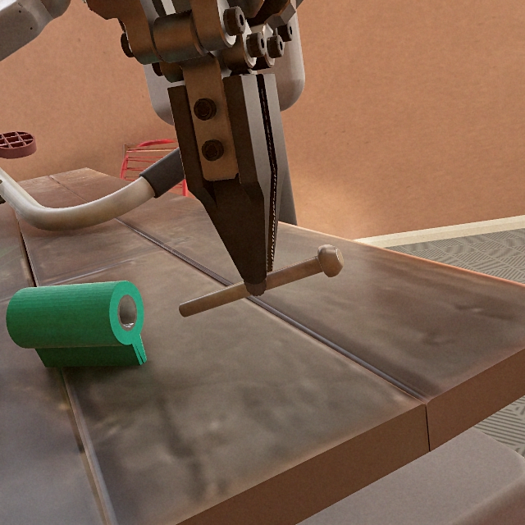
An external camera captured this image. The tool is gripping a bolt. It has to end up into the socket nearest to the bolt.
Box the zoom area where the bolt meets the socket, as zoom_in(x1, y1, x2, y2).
zoom_in(70, 210, 290, 430)
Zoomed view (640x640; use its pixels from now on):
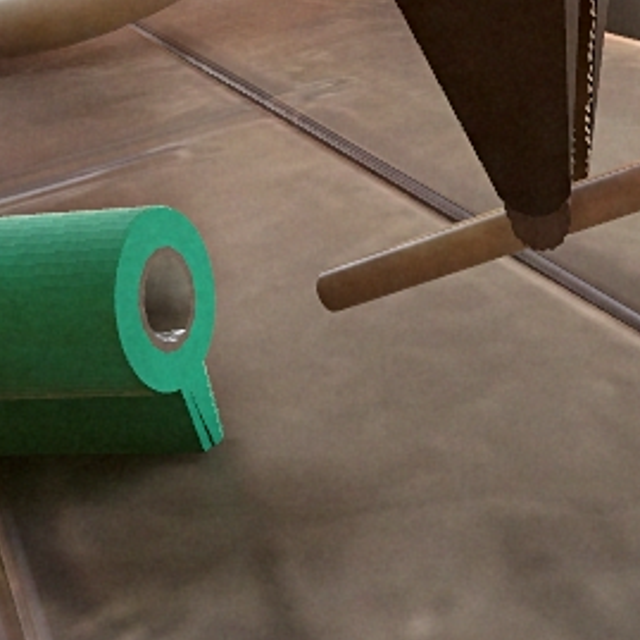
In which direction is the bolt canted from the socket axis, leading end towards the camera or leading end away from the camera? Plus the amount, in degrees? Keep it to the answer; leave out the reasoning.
Away, 7°
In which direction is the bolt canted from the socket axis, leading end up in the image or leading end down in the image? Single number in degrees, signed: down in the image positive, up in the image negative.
+13
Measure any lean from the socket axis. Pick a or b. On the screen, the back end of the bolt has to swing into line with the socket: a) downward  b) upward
a
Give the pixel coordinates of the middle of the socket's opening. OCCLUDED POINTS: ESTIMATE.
x=167, y=299
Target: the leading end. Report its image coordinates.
x=327, y=291
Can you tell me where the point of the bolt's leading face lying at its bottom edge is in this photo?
x=333, y=313
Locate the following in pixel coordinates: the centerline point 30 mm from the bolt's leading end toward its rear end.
x=565, y=211
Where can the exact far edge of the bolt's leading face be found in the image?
x=339, y=290
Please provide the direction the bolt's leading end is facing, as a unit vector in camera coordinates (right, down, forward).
[-0.87, 0.31, 0.38]
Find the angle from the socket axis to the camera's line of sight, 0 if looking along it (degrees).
58°
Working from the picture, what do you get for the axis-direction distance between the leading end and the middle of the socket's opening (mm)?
20 mm
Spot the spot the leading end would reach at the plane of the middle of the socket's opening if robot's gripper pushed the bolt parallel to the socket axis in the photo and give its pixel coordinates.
x=166, y=300
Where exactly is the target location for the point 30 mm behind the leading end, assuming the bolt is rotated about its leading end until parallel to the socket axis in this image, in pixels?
x=588, y=278
